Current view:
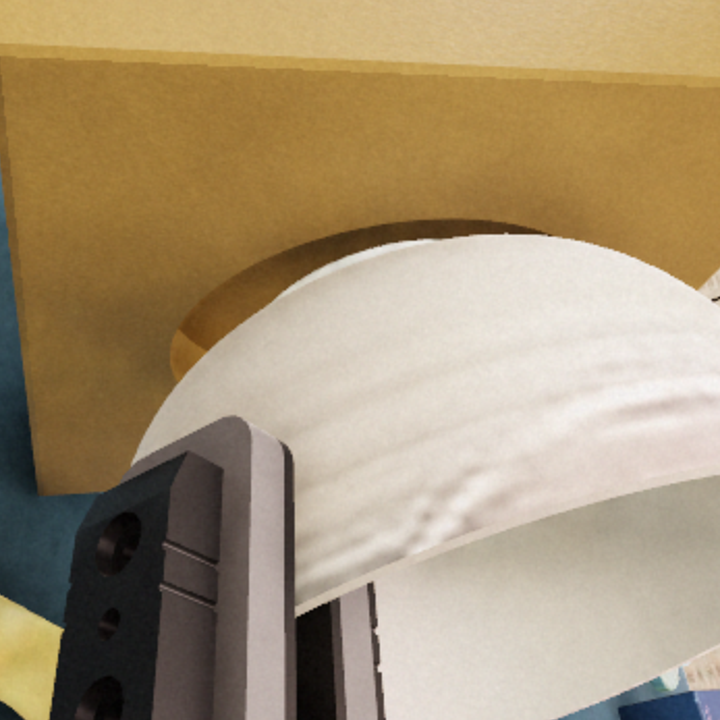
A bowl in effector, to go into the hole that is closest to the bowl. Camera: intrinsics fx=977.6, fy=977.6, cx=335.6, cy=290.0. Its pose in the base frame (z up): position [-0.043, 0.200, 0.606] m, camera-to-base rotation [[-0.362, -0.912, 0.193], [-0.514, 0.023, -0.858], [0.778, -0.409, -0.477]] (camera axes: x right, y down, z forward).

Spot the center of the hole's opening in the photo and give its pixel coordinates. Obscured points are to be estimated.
(386, 342)
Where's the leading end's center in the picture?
(377, 333)
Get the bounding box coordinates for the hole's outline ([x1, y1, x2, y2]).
[171, 218, 599, 428]
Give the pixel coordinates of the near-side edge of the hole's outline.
(365, 227)
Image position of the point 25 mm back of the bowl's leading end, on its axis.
(423, 455)
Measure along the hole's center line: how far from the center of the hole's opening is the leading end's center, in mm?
7 mm
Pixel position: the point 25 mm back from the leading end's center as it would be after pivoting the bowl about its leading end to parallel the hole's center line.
(402, 465)
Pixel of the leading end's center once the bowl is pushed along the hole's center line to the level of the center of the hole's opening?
(371, 301)
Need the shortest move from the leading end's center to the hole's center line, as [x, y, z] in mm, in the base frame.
[-5.8, -14.6, -7.8]
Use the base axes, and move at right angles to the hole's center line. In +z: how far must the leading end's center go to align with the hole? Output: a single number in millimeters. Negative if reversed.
-8
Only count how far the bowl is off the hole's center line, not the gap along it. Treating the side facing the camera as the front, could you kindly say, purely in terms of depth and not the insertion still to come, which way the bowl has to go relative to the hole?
Toward the back
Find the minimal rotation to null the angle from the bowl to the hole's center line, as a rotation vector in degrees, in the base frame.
[-4, -9, 0]
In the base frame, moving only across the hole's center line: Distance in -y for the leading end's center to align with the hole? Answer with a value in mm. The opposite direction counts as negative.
15
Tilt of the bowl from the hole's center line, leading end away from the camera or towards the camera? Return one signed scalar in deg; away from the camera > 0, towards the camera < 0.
5
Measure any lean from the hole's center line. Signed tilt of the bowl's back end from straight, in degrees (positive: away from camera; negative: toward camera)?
-5°
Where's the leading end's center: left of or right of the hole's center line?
left
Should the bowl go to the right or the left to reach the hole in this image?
The right
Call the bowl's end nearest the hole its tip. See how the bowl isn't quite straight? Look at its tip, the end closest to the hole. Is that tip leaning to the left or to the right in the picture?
Left
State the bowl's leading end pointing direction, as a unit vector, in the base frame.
[0.92, -0.36, -0.17]
